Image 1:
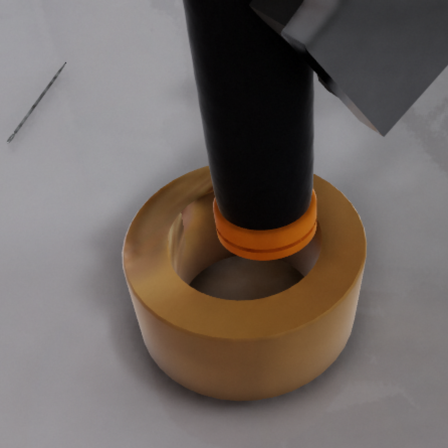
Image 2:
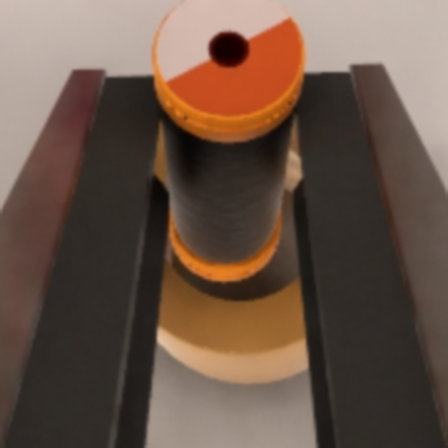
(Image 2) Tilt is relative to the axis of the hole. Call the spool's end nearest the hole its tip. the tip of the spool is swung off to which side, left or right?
left
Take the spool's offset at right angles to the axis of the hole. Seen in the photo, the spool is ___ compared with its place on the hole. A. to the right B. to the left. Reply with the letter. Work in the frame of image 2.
B
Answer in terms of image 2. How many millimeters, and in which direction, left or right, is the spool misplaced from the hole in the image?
2.7 mm, left
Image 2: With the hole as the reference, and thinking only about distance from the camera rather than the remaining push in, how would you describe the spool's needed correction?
Further from the camera
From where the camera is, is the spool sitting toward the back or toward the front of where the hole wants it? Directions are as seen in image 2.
front
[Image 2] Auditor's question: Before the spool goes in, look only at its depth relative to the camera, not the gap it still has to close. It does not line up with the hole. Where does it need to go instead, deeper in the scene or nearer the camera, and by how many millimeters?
Deeper in the scene, 2.8 mm
